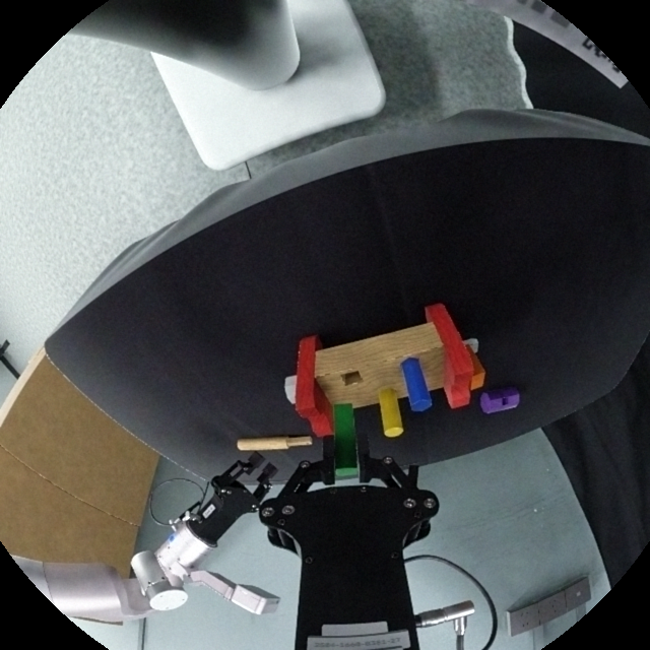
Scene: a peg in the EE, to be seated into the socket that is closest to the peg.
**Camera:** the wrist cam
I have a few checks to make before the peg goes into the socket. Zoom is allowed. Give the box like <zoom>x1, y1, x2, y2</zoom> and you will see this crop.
<zoom>280, 360, 410, 490</zoom>
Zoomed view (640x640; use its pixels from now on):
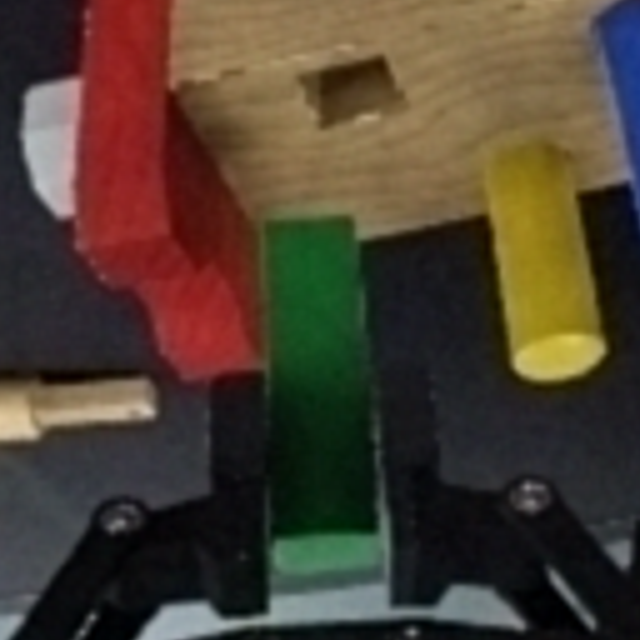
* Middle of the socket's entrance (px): x=352, y=93
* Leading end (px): x=309, y=239
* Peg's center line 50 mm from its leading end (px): x=326, y=528
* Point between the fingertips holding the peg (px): x=319, y=417
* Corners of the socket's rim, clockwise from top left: x=295, y=75, x=386, y=55, x=407, y=109, x=321, y=128
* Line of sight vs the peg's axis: 57.7°
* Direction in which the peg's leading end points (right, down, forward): [-0.01, -0.64, 0.77]
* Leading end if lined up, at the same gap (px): x=362, y=216
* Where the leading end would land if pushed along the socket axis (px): x=303, y=117
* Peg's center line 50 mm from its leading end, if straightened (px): x=322, y=529
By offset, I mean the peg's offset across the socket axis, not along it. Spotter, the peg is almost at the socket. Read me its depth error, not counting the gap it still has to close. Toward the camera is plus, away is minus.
-5.8 mm
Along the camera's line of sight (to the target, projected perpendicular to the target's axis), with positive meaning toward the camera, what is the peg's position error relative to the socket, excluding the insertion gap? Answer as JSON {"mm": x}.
{"mm": -5.8}
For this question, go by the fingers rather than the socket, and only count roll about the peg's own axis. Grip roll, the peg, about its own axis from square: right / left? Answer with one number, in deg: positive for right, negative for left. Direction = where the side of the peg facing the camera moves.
-2.4
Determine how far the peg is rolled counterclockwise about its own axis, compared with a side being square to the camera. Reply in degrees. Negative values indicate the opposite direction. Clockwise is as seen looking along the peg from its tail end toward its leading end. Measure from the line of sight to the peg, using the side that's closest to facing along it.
0.9
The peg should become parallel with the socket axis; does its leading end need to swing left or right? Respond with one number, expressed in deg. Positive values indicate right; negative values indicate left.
0.6
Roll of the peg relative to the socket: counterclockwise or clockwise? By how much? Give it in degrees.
Clockwise, 13.3°
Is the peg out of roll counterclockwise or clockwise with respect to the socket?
Clockwise
